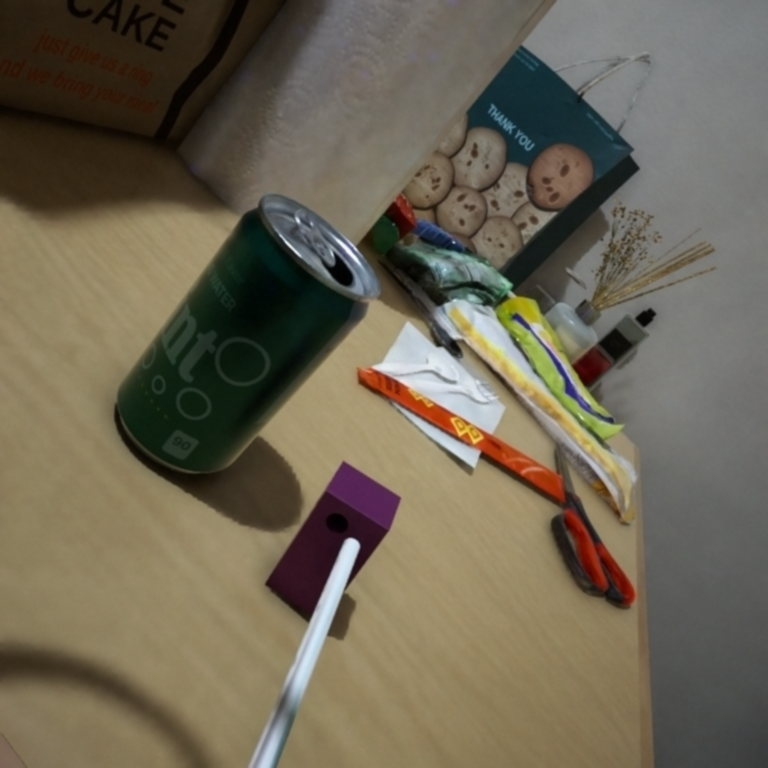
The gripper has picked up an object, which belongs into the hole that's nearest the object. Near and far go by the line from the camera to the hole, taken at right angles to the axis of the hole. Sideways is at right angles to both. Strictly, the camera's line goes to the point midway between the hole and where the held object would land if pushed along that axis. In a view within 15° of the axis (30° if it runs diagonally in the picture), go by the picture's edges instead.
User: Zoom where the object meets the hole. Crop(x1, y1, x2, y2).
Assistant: crop(300, 450, 430, 580)
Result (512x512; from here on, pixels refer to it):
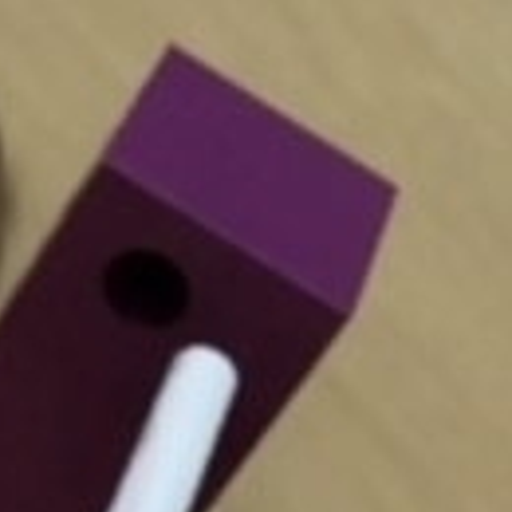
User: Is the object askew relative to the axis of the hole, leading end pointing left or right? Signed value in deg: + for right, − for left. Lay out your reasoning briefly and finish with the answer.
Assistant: Leading end at (203, 376)
10 mm back along its center line: (175, 447)
If it were straight, that would be at (172, 445)
The difference has a component of 2.7 px right
At about 12.1 px/mm, that's 2.7 / 12.1 = 0.2 mm
Its tail end leans asin(0.2 / 10) = 1° that way, so its leading end points left
Final answer: -1
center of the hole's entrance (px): (145, 289)
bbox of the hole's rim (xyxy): [102, 249, 189, 328]
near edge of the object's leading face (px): (215, 351)
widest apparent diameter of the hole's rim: 92 px
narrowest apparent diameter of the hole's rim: 75 px
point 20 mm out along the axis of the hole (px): (79, 419)
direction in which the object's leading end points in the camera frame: [0.19, -0.35, 0.92]
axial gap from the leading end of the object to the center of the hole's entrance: 10.8 mm
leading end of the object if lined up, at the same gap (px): (111, 356)
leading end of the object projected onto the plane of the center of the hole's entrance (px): (233, 307)
